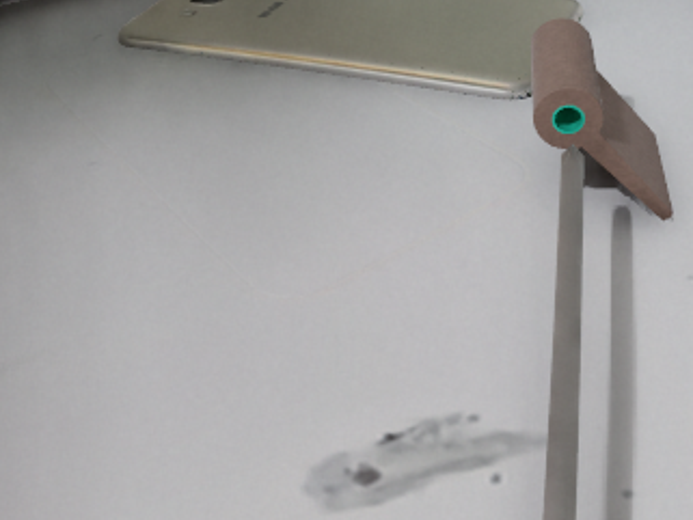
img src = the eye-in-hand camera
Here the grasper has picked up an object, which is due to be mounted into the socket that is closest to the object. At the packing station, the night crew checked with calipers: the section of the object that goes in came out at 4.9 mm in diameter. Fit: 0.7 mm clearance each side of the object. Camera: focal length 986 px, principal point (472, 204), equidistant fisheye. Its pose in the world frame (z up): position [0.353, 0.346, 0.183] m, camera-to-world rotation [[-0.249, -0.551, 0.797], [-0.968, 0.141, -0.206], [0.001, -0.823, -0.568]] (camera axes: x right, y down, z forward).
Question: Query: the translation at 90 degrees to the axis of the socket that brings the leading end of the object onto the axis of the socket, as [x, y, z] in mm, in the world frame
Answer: [0.1, 0.3, -0.7]

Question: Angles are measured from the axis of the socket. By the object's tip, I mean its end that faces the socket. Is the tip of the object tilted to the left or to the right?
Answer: The tip is tilted to the right.

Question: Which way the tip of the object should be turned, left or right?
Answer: It should be turned to the left.

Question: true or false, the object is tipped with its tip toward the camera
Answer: true

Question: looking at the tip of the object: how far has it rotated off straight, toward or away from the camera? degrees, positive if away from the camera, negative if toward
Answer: -3°

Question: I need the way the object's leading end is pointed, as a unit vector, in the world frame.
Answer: [0.94, -0.34, 0.06]

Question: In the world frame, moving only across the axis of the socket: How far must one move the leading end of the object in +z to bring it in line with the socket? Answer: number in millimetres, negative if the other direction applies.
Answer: -1

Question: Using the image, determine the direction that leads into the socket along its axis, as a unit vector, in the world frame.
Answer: [0.96, -0.28, 0.00]
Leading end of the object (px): (572, 145)
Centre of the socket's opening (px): (568, 119)
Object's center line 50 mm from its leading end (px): (568, 306)
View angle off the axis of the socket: 30°
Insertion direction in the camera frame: [0.04, -0.57, 0.82]
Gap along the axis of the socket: 12 mm
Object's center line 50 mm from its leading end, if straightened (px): (586, 294)
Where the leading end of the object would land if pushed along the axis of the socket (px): (569, 116)
